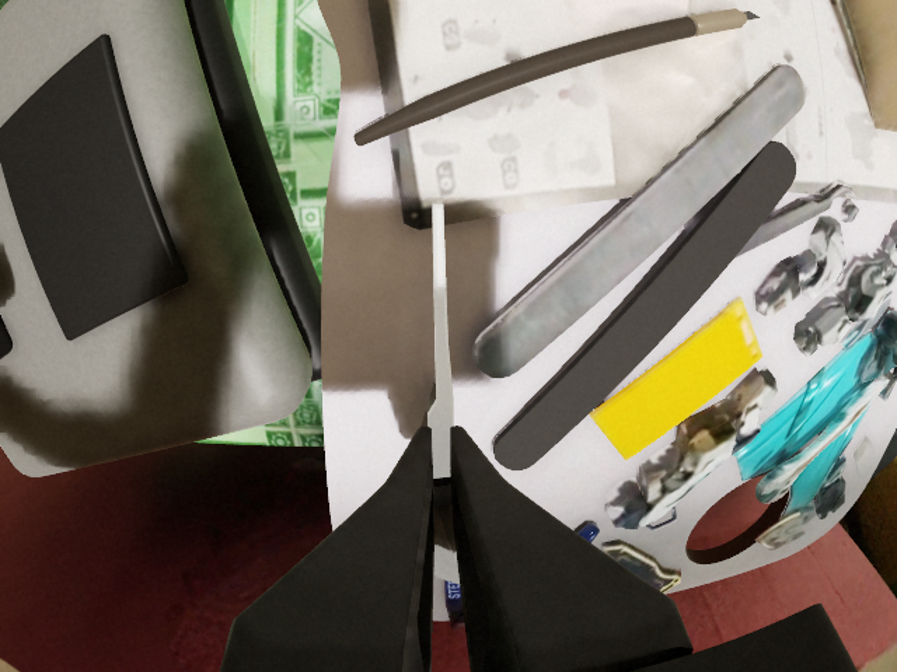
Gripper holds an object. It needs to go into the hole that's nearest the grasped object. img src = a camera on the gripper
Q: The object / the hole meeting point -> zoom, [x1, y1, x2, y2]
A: [360, 360, 510, 510]
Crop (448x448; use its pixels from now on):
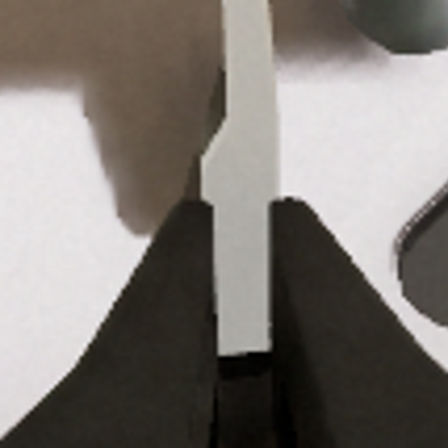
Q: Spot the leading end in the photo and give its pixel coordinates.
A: x=244, y=349
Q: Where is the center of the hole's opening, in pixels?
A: x=230, y=367
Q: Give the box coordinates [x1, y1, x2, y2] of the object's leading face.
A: [209, 337, 279, 359]
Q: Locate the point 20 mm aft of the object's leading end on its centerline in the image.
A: x=237, y=175
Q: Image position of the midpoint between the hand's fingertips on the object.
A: x=241, y=253
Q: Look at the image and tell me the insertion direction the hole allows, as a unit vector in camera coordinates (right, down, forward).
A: [0.21, 0.89, 0.40]
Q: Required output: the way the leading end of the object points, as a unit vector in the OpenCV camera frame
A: [0.02, 0.89, 0.45]
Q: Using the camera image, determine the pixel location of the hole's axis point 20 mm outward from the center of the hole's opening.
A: x=175, y=197
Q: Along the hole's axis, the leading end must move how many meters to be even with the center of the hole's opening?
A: 0.0026 m
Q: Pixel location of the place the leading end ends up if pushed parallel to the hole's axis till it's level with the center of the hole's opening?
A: x=250, y=369
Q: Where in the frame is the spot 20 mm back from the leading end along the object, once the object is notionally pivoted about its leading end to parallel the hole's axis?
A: x=190, y=172
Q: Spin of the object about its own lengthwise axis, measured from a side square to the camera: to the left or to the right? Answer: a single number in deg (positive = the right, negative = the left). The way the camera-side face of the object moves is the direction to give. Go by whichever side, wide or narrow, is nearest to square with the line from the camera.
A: 6
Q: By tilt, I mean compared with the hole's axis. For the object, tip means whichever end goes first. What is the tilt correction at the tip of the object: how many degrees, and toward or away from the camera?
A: 5° toward the camera
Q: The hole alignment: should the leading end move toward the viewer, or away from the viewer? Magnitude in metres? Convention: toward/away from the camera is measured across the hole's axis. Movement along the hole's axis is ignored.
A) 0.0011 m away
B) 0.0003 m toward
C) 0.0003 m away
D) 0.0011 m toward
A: A
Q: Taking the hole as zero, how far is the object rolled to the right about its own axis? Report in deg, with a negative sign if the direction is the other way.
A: 6
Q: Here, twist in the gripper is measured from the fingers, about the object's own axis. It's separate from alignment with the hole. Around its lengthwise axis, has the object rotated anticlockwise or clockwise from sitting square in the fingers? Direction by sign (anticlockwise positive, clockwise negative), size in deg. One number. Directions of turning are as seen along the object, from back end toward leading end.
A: 5
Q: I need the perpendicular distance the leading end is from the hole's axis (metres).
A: 0.0020
